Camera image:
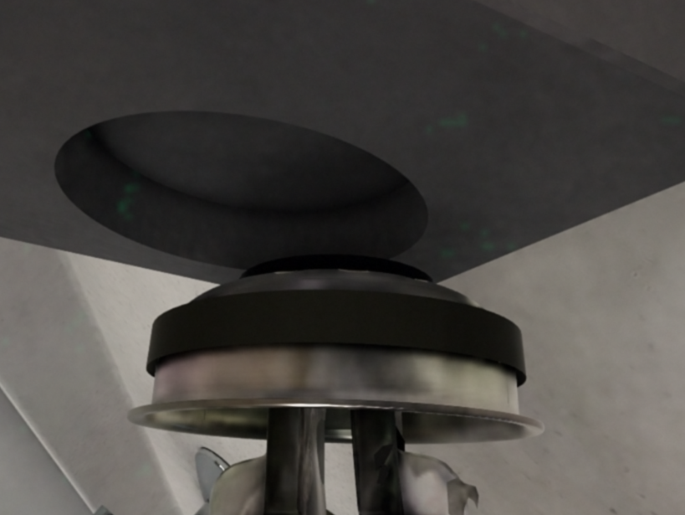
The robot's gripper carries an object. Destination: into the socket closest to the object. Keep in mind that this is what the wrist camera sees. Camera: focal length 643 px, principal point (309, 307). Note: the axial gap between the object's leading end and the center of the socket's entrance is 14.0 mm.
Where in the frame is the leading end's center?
(335, 287)
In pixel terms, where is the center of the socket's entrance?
(245, 213)
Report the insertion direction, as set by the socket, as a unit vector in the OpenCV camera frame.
[0.10, -0.96, 0.27]
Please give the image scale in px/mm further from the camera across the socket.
1.8
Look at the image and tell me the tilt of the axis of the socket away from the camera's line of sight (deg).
67
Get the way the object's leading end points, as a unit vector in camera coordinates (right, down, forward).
[0.03, -0.96, 0.27]
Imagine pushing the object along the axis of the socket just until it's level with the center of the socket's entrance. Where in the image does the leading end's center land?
(341, 227)
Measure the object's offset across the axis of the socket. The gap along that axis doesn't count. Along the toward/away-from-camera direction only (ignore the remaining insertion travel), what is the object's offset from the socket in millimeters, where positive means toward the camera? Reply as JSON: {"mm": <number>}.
{"mm": -2}
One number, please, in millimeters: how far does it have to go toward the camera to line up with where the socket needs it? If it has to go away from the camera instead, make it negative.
+2 mm
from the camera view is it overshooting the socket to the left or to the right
to the right
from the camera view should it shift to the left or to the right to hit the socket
to the left
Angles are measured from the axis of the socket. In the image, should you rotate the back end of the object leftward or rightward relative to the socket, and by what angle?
Leftward, 4°
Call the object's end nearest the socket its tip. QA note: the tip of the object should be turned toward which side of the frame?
Right
